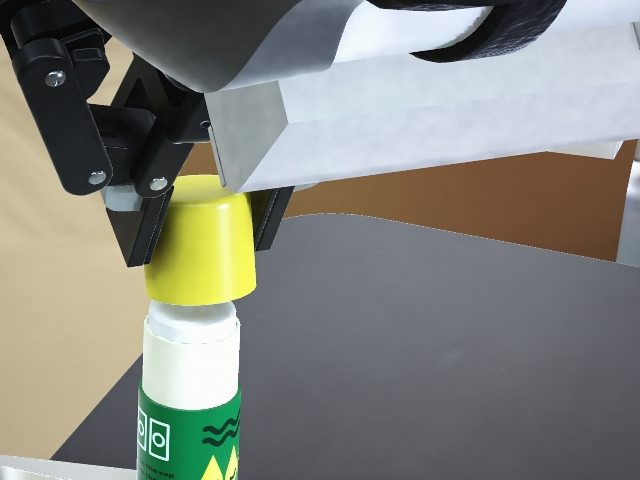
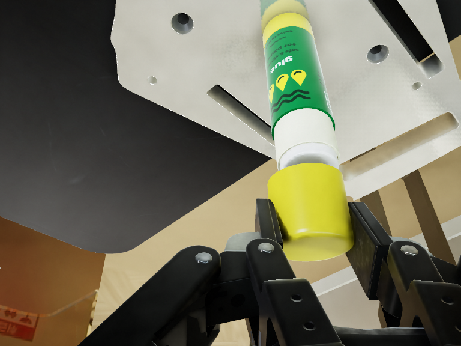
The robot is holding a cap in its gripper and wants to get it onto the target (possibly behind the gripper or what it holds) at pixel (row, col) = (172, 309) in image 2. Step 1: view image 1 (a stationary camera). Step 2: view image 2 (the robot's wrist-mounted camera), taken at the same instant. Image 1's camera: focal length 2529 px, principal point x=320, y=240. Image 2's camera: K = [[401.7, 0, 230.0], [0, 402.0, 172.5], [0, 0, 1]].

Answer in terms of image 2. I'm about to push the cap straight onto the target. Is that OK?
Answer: No. Swing the cap's rear end 10.3° toward the camera, pivoting on its leading end. Move the cap 2.8 mm right. Then guide it straight on.
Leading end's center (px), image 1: x=200, y=288
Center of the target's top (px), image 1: x=192, y=306
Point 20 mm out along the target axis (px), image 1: x=195, y=242
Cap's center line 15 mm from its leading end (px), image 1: x=197, y=237
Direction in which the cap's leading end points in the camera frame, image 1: [0.05, 0.96, 0.29]
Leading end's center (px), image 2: x=304, y=182
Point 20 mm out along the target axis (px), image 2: x=316, y=210
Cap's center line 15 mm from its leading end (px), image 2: x=308, y=214
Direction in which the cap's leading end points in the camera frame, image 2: [-0.02, -0.86, 0.51]
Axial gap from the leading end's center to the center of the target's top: 4.9 mm
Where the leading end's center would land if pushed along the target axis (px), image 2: x=303, y=173
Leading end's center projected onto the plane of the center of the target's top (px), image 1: x=200, y=304
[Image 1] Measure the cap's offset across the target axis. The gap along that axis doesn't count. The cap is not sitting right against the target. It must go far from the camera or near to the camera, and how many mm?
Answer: Near to the camera, by 1.9 mm.
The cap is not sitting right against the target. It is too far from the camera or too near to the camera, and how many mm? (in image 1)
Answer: Too far from the camera, by 1.9 mm.
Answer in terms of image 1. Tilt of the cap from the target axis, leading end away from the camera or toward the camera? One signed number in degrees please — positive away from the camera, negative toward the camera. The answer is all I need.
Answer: -8.8
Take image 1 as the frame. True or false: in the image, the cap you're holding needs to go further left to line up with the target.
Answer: True
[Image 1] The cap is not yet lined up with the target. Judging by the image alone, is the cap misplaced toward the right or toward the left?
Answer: Toward the right
